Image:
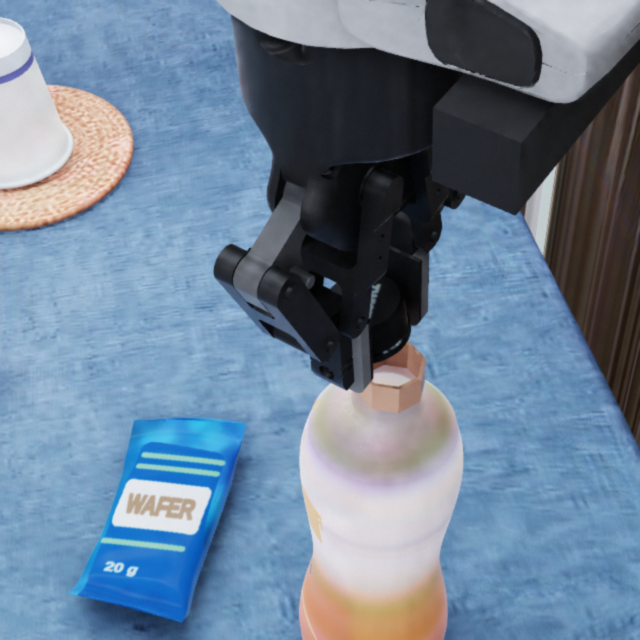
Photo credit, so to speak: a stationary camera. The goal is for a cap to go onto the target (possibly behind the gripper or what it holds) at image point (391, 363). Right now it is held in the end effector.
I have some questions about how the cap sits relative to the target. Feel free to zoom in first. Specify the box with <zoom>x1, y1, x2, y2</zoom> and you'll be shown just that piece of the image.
<zoom>260, 250, 460, 450</zoom>
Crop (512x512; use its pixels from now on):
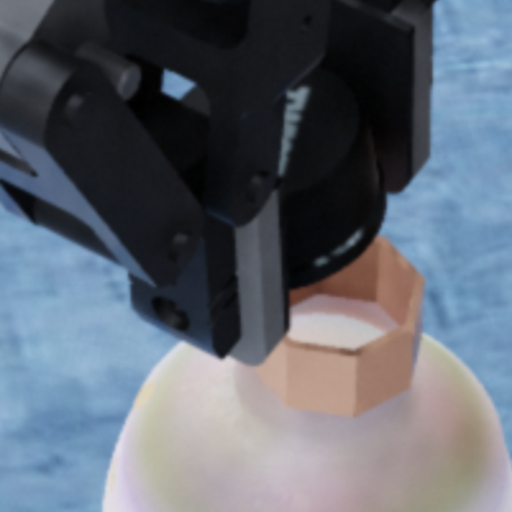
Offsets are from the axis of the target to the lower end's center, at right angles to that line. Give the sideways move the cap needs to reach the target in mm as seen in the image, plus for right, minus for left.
+9 mm
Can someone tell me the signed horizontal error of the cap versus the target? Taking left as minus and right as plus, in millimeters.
-9 mm
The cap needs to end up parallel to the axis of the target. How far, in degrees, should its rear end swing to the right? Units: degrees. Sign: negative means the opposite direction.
10
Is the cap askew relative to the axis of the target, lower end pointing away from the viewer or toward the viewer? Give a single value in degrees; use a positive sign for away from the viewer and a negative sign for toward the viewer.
-1
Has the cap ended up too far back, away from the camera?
No
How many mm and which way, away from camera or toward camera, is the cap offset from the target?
3 mm toward the camera.
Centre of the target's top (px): (336, 290)
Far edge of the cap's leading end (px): (280, 135)
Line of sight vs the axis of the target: 43 deg
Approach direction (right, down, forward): [0.01, 0.70, 0.71]
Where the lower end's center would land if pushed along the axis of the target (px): (275, 301)
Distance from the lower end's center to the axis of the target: 10 mm
